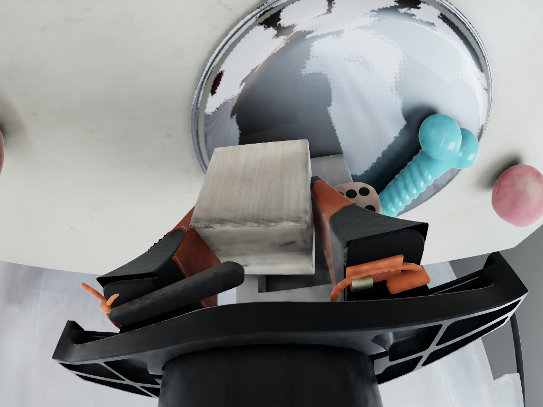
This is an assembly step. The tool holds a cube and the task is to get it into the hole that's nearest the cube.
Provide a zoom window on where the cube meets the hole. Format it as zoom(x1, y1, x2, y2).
zoom(130, 120, 380, 370)
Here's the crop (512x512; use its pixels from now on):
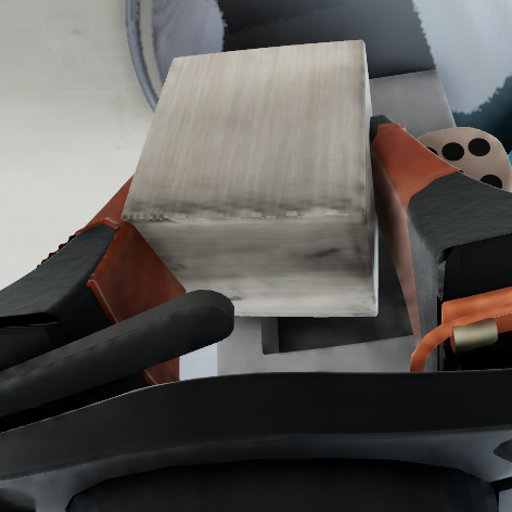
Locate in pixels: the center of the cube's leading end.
(291, 236)
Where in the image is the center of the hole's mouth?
(347, 254)
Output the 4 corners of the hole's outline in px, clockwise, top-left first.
(255, 191), (420, 165), (456, 327), (262, 355)
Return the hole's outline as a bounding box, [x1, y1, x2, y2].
[255, 165, 456, 355]
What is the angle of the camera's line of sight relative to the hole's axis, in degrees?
26°
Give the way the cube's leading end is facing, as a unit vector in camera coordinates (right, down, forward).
[0.18, 0.61, 0.77]
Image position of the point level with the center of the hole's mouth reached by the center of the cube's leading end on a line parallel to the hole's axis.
(294, 243)
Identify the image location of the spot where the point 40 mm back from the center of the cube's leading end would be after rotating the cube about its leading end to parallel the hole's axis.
(259, 151)
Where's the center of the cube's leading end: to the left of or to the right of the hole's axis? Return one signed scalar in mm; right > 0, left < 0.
-13.6
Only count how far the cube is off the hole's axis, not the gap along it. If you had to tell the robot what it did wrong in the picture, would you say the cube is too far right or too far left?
I'd say it's too far left.
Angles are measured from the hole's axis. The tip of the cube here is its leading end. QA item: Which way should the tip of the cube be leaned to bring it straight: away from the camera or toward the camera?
The tip should be leaned 3° away from the camera.
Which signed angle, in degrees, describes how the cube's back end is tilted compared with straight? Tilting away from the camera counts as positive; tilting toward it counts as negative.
+3°
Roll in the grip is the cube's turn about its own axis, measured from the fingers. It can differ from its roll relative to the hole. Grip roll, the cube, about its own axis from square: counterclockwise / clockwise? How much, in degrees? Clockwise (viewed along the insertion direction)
Clockwise, 11°
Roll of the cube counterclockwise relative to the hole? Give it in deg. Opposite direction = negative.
-8
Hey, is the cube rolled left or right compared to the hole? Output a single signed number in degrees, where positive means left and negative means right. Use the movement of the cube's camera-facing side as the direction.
+8
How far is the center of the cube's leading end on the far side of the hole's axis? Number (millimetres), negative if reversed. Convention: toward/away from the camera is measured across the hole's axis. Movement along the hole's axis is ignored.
+8.3
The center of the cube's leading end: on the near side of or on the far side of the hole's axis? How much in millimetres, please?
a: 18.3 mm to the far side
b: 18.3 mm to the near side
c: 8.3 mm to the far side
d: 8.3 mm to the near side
c
